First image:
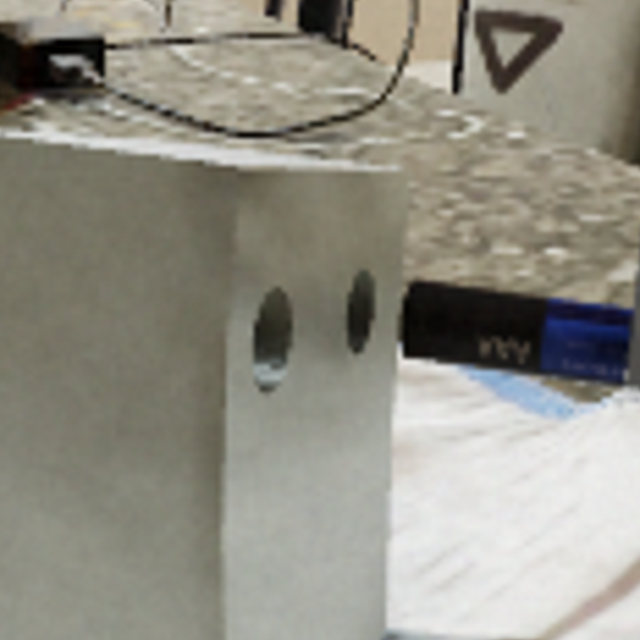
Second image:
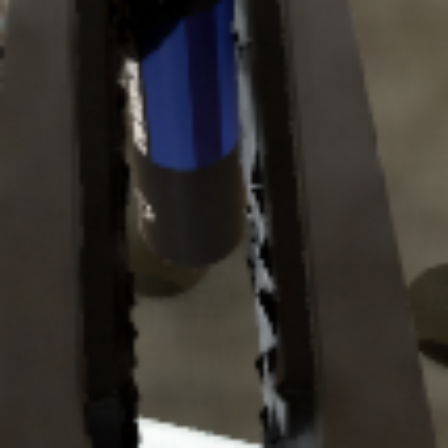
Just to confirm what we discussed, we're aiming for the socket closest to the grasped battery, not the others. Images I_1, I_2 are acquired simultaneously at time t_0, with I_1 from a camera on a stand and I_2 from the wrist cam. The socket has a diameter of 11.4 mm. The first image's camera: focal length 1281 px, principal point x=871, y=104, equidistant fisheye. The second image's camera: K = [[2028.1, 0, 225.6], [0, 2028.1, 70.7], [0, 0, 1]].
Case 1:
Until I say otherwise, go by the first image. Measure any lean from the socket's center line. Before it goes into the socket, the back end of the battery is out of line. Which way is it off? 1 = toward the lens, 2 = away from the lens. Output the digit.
2
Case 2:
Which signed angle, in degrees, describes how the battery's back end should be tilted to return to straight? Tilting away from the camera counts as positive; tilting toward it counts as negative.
-6.7°
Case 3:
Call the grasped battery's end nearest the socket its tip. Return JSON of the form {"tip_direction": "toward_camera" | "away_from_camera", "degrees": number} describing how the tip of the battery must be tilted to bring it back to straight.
{"tip_direction": "away_from_camera", "degrees": 6.7}
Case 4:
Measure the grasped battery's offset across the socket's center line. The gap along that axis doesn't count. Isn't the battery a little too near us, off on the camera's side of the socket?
Yes
